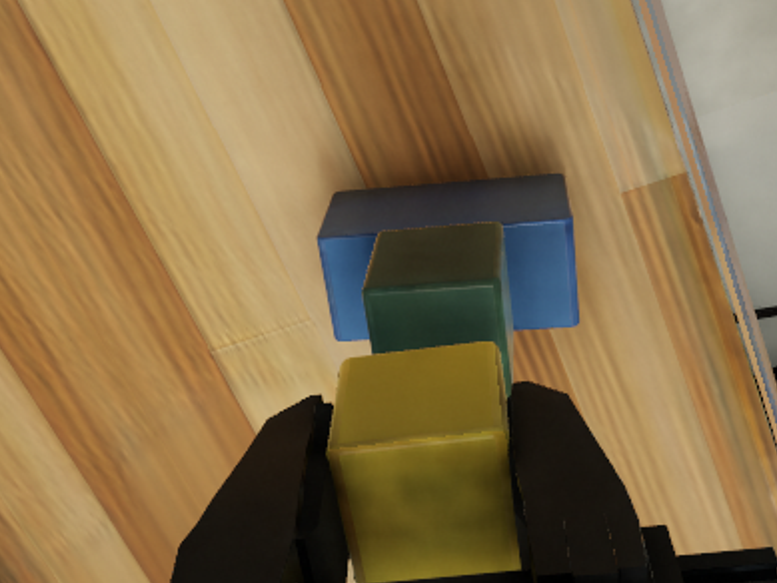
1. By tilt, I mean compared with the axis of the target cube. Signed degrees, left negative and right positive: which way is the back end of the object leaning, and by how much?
+4°

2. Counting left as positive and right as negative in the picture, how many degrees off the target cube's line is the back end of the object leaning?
-4°

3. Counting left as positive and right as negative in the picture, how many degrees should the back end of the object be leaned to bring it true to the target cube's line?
4°
